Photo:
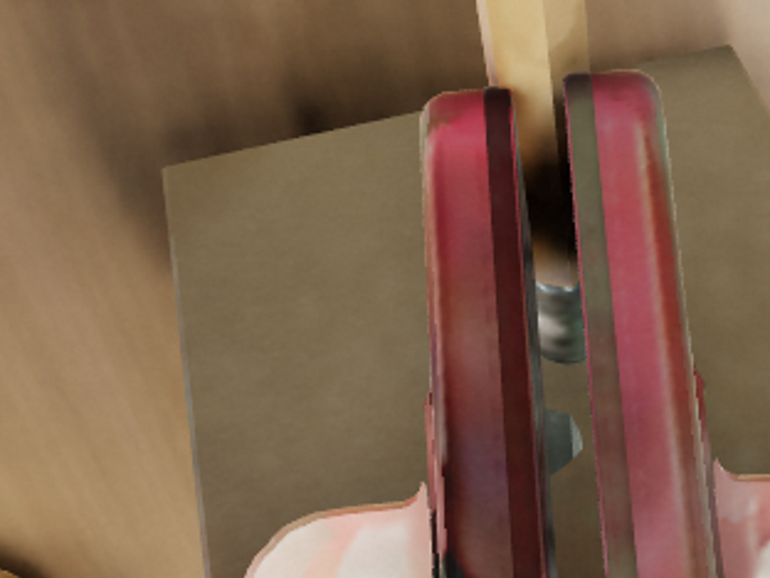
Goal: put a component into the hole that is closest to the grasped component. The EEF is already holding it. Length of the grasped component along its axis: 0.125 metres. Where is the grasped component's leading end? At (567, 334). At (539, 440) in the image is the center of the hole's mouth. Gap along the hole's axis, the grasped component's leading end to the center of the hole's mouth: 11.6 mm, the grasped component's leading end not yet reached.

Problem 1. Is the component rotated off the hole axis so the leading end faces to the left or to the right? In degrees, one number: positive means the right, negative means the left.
1

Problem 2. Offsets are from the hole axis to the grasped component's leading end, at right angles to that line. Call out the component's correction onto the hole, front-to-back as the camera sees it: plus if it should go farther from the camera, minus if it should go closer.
-2.2 mm

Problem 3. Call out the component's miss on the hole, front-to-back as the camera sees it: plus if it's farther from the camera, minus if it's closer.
+2.2 mm

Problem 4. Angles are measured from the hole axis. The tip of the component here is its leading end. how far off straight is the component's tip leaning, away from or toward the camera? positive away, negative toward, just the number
+10°

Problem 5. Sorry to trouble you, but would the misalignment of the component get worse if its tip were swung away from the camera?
Yes
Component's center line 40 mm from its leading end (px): (532, 25)
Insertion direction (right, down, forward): [0.11, 0.73, 0.67]
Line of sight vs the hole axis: 38°
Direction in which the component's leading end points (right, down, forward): [0.12, 0.60, 0.79]
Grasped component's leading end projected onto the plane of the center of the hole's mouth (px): (573, 418)
